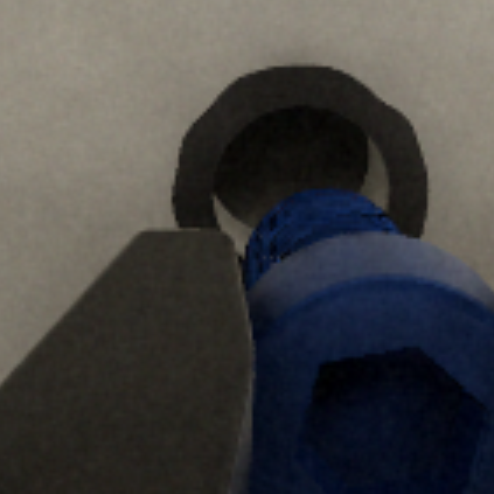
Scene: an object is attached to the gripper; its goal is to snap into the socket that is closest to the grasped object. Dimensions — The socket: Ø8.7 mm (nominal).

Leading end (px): [324, 265]
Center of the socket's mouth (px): [300, 192]
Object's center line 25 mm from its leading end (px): [378, 408]
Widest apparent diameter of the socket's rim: 177 px
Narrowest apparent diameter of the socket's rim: 172 px
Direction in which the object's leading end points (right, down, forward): [0.03, -0.12, 0.99]

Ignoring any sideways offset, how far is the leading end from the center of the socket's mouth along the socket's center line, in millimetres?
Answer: Can't tell exactly when looking along the axis: about 0 to 8 mm. A side view would help.
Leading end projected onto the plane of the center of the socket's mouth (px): [322, 260]

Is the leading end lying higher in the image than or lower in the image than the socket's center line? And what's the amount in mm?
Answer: Lower, 3.4 mm
